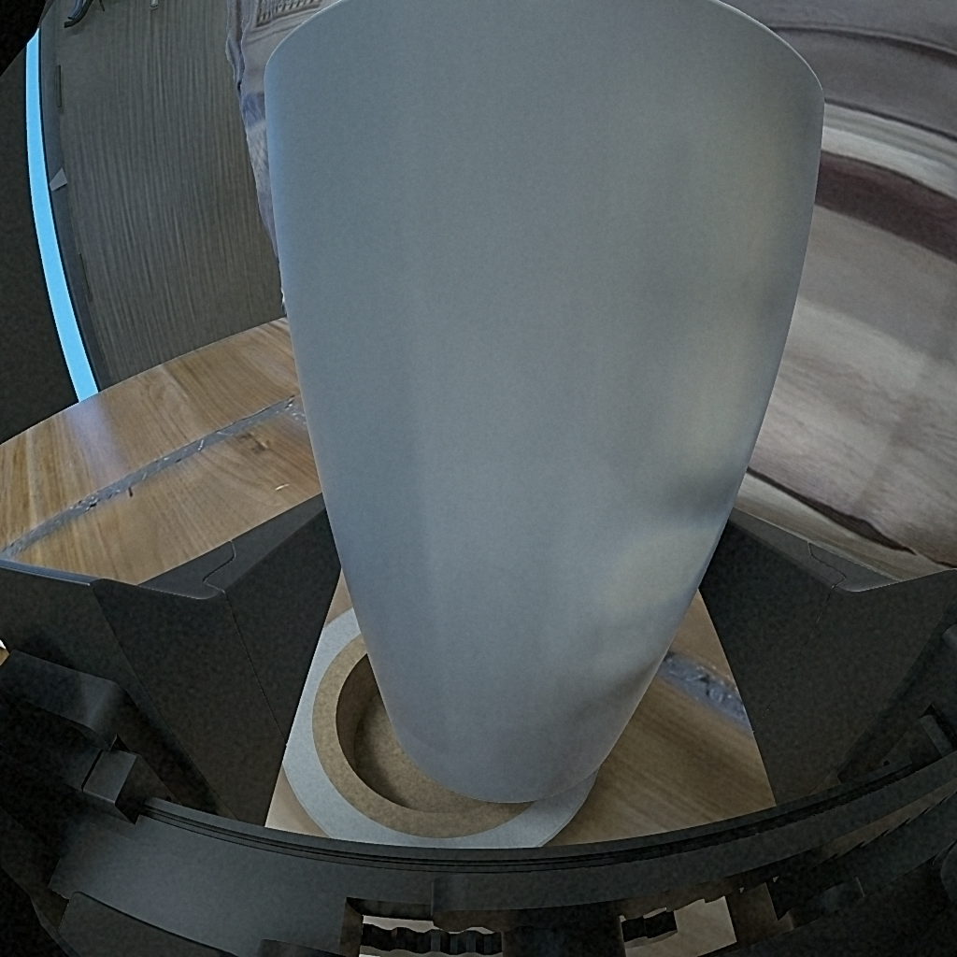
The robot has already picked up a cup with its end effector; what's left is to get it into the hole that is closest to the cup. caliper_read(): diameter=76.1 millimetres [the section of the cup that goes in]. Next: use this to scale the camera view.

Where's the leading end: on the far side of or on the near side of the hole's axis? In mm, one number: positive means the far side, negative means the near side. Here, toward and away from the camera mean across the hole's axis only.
-6

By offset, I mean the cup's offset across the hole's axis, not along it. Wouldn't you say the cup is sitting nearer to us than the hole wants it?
Yes

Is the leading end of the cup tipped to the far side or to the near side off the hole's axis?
Near side

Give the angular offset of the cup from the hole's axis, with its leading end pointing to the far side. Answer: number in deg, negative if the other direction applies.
-10

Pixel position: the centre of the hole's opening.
(440, 712)

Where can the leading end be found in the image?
(506, 699)

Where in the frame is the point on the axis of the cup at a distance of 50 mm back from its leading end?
(518, 579)

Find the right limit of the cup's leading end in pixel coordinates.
(619, 699)

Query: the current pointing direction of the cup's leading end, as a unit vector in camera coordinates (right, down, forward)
[-0.02, 0.88, 0.48]

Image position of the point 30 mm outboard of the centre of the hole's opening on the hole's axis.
(437, 675)

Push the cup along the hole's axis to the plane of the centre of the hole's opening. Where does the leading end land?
(499, 732)
